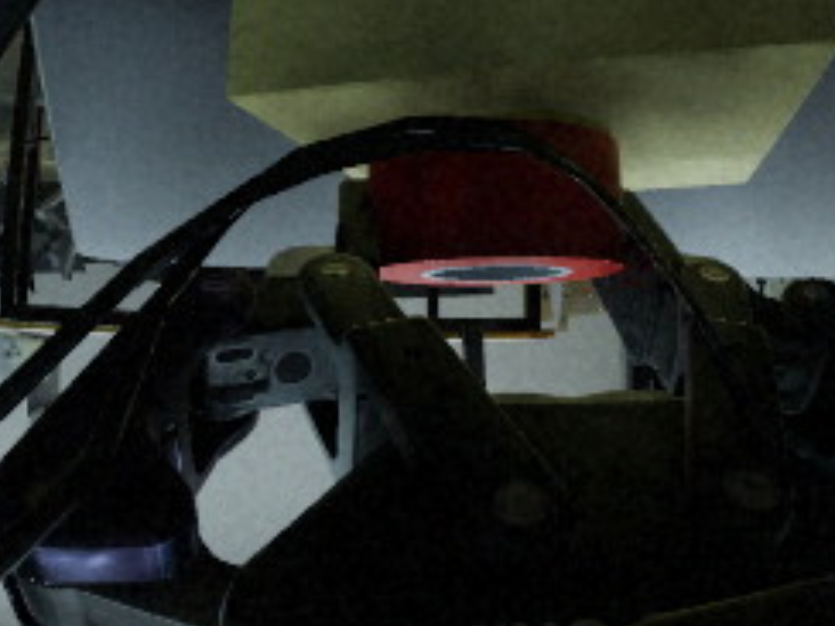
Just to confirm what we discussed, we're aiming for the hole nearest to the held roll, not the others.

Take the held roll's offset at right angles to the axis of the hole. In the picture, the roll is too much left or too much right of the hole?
Too much right

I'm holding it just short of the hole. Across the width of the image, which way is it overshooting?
To the right.

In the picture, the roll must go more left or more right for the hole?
More left
